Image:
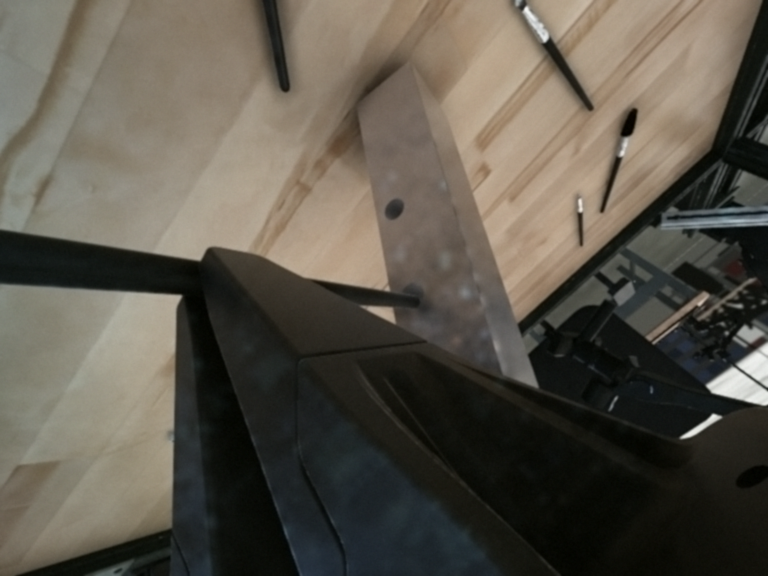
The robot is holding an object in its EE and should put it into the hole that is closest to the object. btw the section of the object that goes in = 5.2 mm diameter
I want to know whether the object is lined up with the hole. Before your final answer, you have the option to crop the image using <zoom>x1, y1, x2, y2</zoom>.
<zoom>350, 230, 450, 330</zoom>
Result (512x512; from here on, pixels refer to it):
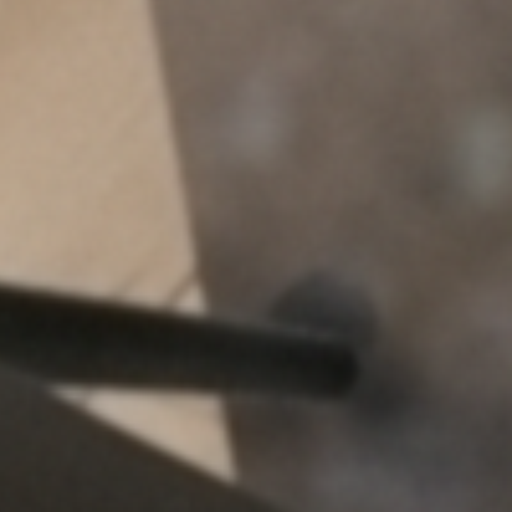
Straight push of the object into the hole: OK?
No. Tilt the object's rear end 8 degrees up in the image and 5 degrees farther from the camera, pivoting on its leading end. Move the object 0.4 cm farther from the camera. Then guide it straight in.
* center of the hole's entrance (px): (318, 336)
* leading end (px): (344, 370)
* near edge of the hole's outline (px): (372, 359)
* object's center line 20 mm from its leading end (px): (191, 355)
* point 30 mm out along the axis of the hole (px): (62, 223)
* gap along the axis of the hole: 0.1 cm
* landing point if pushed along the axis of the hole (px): (348, 372)
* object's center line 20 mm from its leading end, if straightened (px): (186, 304)
